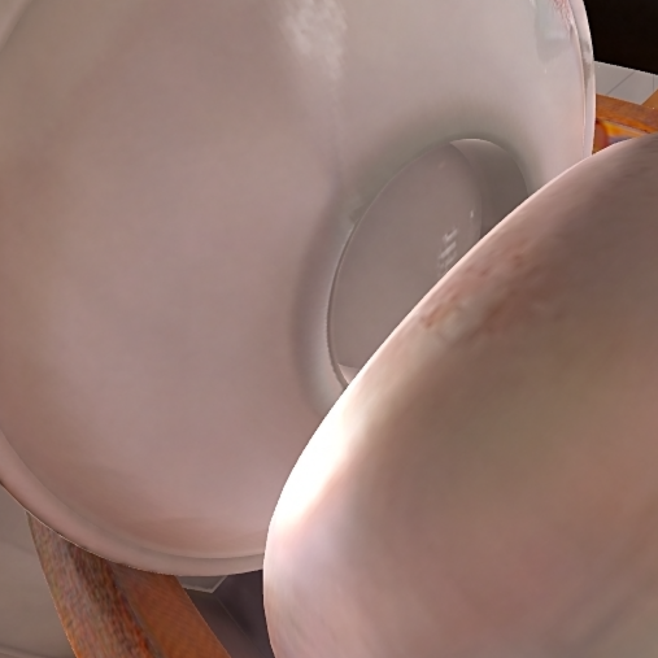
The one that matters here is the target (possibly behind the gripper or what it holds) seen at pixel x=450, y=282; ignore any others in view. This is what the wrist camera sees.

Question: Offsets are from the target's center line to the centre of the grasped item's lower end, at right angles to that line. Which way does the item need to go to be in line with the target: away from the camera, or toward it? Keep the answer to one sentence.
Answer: It needs to go away from the camera.

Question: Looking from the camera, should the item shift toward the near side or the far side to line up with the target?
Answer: Far side

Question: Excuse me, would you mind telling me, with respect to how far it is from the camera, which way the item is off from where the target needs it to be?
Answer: Too near the camera

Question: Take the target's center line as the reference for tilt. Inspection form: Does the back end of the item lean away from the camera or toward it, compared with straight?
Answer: The back end leans 20° away from the camera.

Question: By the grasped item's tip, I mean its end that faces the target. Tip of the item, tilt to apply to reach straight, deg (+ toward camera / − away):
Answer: -20°

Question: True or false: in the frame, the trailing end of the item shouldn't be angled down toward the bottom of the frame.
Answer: True

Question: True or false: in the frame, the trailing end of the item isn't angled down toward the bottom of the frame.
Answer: False

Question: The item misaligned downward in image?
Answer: Yes

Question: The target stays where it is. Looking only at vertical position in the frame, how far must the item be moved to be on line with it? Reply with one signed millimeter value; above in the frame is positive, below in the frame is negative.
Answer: +19.8 mm
